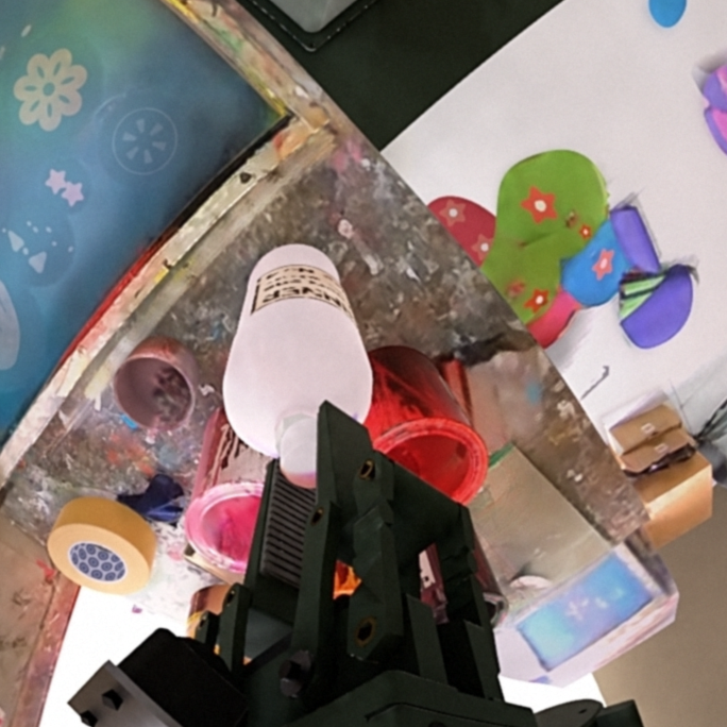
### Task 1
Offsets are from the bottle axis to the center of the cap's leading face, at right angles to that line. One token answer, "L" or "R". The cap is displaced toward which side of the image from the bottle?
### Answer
R

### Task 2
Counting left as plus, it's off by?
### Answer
-5.6 mm

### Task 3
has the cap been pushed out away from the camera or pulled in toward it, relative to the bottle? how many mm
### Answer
pulled in toward the camera, 6.1 mm
